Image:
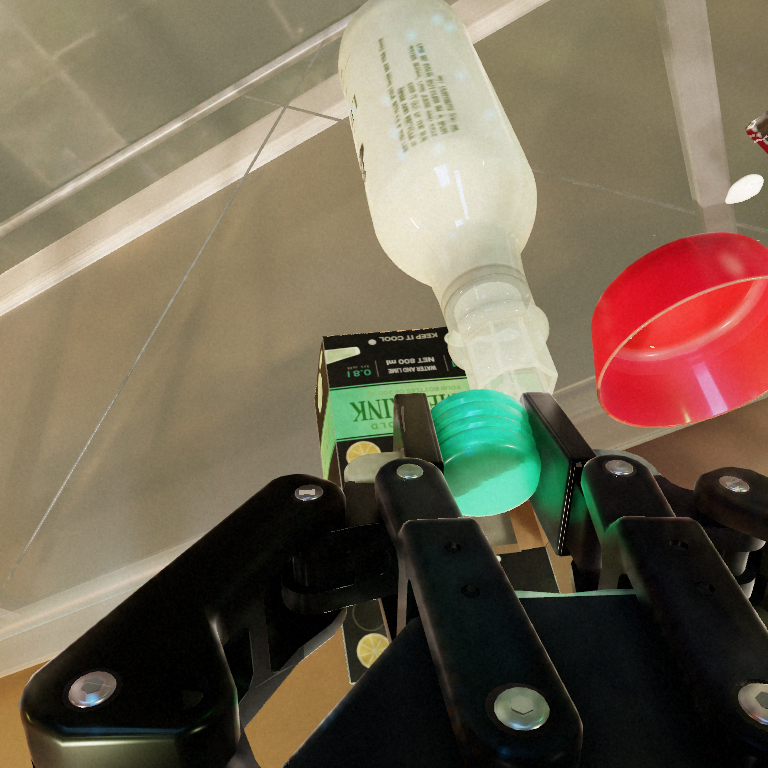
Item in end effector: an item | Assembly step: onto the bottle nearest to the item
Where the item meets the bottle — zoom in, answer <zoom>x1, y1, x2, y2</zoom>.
<zoom>300, 210, 630, 540</zoom>
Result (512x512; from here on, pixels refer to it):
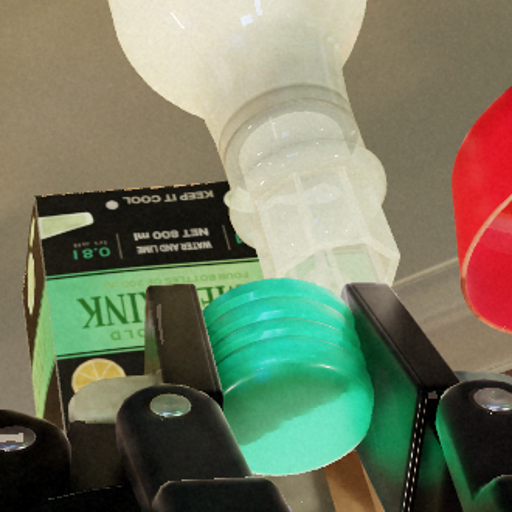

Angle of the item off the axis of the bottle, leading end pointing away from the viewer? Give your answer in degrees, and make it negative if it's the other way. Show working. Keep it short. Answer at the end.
If it were straight, the item would be seen about 57° from end-on
It's seen about 46° from end-on
Its tail end leans 57 - 46 = 11° toward the viewer, so its leading end points away from the viewer
Answer: 11

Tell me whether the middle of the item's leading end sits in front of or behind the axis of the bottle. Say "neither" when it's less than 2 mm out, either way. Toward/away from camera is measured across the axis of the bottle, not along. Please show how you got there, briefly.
Leading end at (270, 336), bottle at (334, 280)
Gap along the axis ≈ 4.3 mm
Pushed straight on, it lands at (264, 313)
Its miss has a component of 12.2 px away from the viewer
Scale that way ≈ 3.68 px/mm
Offset = 12.2 / 3.68 = 3.3 mm
Answer: Behind

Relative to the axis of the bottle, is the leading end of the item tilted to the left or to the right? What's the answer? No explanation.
Right

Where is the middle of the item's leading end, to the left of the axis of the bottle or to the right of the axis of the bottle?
Left
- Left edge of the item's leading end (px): (189, 356)
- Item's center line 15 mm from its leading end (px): (285, 411)
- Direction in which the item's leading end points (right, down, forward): [-0.04, -0.67, 0.75]
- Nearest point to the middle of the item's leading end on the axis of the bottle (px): (342, 302)
